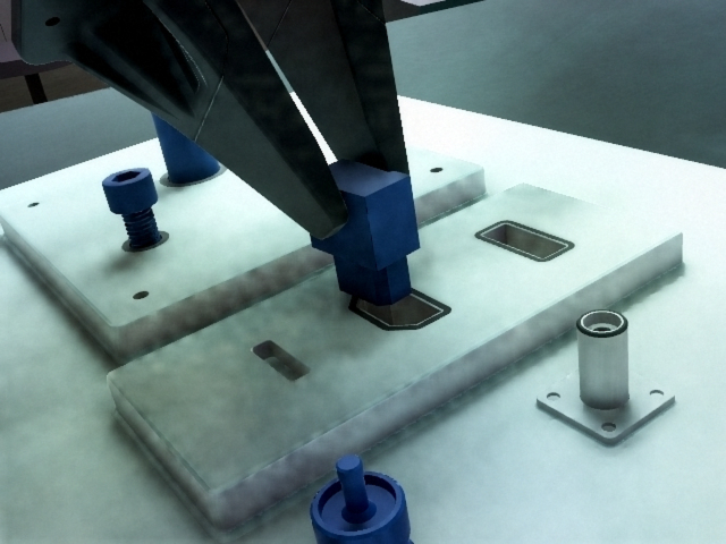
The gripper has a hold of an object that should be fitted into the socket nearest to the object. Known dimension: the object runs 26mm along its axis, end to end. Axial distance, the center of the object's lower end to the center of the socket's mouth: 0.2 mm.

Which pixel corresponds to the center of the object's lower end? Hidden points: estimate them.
[372, 290]
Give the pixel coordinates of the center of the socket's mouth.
[393, 305]
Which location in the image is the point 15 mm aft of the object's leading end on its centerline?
[361, 226]
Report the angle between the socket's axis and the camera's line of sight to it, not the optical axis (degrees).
60
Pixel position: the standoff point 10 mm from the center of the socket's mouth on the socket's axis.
[386, 262]
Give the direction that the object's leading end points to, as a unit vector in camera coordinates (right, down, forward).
[0.15, 0.88, 0.45]
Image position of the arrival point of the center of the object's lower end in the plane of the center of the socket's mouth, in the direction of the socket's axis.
[372, 291]
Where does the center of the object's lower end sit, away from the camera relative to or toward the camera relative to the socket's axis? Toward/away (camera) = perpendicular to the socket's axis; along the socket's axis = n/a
Away
